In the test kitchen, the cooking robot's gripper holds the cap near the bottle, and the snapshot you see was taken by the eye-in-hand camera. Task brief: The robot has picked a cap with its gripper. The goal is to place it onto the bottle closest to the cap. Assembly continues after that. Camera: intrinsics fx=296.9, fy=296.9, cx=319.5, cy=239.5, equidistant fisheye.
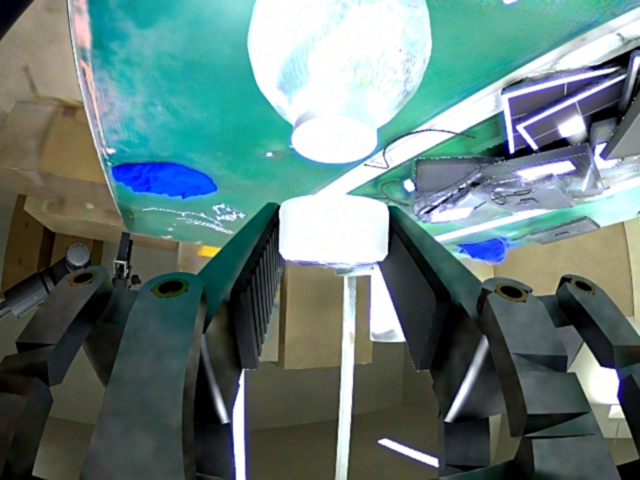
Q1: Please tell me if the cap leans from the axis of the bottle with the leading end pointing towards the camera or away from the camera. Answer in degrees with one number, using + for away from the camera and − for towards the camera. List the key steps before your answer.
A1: If it were straight, the cap would be seen about 69° from end-on
It's seen about 78° from end-on
Its back end leans 78 - 69 = 9° away from the camera, so its leading end points towards the camera
Final answer: -9
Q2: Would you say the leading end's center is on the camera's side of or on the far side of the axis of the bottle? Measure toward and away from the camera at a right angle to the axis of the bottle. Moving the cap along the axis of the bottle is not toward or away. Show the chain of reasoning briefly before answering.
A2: Leading end at x=334, y=208, bottle at x=334, y=142
Gap along the axis ≈ 24.1 mm
Pushed straight on, it lands at x=335, y=146
Its miss has a component of 3.7 px away from the camera
Scale that way ≈ 1.49 px/mm
Offset = 3.7 / 1.49 = 2.5 mm
Final answer: far side
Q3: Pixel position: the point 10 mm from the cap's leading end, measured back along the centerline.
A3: x=333, y=238
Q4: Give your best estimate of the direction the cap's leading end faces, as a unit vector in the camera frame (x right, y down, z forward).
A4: [0.03, -0.99, 0.11]
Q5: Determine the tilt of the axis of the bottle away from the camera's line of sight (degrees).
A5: 57
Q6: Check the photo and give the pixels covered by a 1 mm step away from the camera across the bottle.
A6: 1.5
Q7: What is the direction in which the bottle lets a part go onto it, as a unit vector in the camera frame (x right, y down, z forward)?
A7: [0.03, -0.97, 0.25]
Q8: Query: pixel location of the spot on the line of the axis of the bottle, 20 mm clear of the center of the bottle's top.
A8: x=333, y=193
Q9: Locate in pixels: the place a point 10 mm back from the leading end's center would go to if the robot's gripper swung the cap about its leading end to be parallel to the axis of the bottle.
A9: x=333, y=237
